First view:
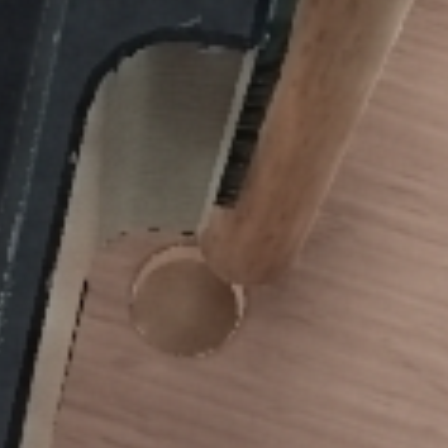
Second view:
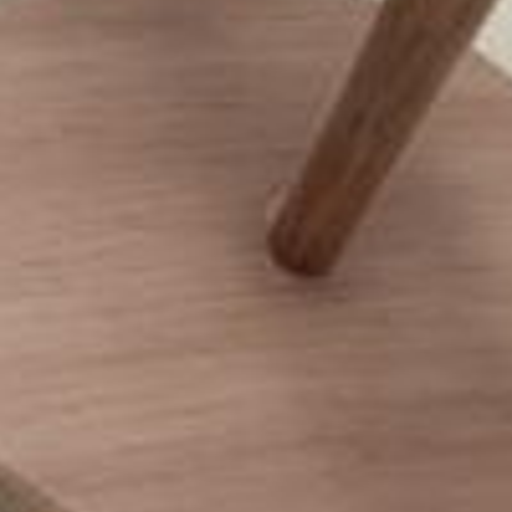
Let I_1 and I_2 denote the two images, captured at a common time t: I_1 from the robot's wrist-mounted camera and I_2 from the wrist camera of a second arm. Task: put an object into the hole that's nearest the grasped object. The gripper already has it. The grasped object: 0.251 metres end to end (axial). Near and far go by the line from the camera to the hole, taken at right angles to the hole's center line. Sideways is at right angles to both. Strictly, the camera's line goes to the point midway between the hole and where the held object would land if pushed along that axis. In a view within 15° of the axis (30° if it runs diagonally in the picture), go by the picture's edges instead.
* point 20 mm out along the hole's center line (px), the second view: (338, 134)
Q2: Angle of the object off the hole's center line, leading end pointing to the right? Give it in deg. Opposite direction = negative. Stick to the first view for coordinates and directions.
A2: -1
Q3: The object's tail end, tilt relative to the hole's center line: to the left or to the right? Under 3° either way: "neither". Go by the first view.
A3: neither
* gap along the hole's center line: 1.5 mm
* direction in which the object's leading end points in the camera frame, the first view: [-0.17, 0.36, 0.92]
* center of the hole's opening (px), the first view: (188, 299)
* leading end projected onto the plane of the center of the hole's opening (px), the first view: (248, 239)
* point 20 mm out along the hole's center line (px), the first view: (195, 269)
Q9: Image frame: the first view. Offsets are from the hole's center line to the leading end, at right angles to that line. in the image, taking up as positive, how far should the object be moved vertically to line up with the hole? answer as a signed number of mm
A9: -7.0 mm
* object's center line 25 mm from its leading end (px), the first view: (271, 173)
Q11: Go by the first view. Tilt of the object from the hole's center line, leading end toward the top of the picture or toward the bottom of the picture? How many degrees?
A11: 4° down
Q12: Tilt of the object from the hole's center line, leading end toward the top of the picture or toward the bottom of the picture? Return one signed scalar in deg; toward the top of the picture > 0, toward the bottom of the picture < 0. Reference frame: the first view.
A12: -4
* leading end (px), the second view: (301, 250)
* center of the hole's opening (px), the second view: (304, 214)
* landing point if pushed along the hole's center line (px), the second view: (298, 255)
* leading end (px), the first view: (249, 236)
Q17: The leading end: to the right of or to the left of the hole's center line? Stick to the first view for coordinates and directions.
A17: right
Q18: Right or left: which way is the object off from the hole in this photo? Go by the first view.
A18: It's off to the right.
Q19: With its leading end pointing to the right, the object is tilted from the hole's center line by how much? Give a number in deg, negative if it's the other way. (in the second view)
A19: -3
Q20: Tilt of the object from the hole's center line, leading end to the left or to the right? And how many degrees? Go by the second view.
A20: 3° left
